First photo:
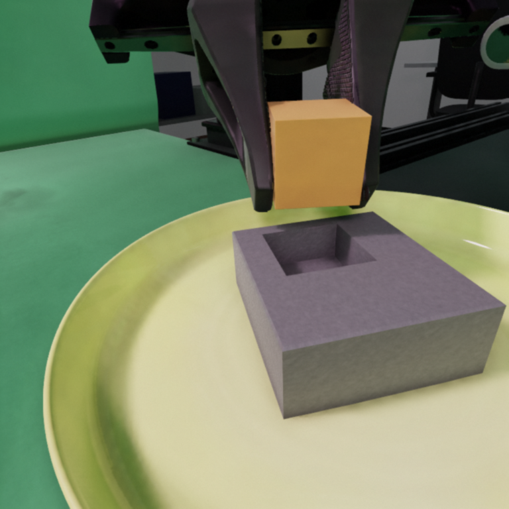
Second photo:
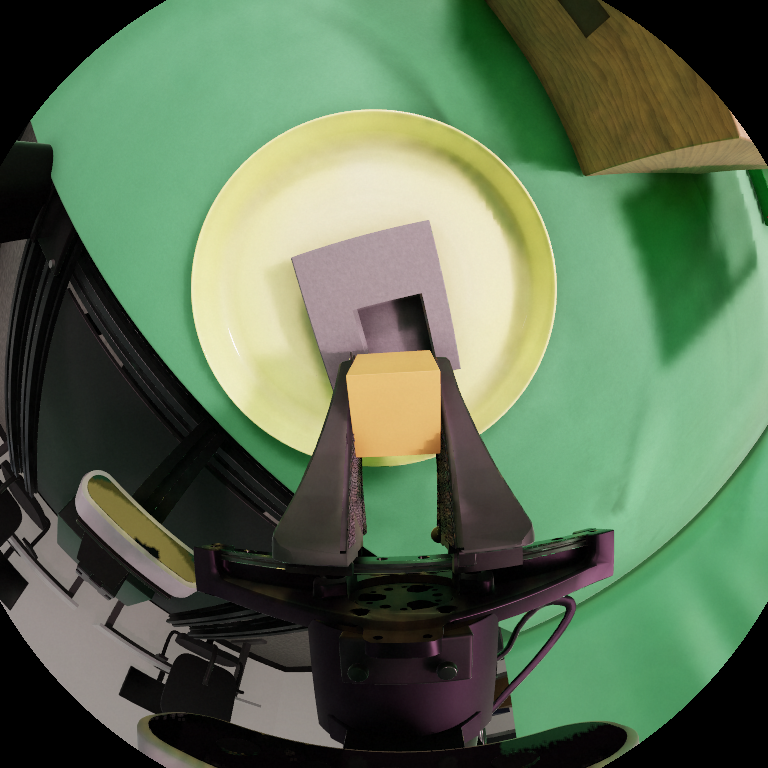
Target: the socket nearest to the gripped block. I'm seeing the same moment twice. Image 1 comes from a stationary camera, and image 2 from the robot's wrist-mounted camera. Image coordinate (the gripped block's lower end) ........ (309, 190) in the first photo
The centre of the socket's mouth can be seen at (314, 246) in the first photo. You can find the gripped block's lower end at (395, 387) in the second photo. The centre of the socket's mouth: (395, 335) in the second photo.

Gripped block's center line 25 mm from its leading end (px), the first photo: (313, 122)
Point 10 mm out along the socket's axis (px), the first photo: (315, 220)
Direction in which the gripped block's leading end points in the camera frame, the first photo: [0.03, 0.84, 0.54]
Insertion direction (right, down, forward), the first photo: [0.05, 0.88, 0.48]
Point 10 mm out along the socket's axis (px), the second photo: (396, 341)
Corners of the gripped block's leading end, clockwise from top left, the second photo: (357, 354), (430, 350), (431, 417), (364, 421)
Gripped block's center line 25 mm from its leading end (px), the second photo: (395, 411)
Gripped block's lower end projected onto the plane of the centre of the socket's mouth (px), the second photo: (395, 375)
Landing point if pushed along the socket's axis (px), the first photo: (308, 224)

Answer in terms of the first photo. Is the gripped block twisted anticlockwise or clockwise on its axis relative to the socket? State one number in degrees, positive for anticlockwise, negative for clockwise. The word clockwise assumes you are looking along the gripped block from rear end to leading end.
-10

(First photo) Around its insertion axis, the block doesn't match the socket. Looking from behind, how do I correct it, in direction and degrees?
Counter-clockwise by 10°

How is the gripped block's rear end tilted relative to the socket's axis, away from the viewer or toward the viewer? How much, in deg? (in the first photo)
Toward, 4 degrees

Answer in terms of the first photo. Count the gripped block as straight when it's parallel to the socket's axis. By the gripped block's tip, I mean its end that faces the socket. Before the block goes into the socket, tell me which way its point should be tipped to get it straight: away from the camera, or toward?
Toward

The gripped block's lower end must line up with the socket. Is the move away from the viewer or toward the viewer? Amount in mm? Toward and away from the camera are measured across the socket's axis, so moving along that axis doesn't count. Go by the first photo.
Toward, 18.5 mm

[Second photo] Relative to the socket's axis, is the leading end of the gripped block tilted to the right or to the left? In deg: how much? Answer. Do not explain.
Right, 1 degree

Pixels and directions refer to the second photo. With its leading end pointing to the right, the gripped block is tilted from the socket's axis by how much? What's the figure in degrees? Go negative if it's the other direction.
+1
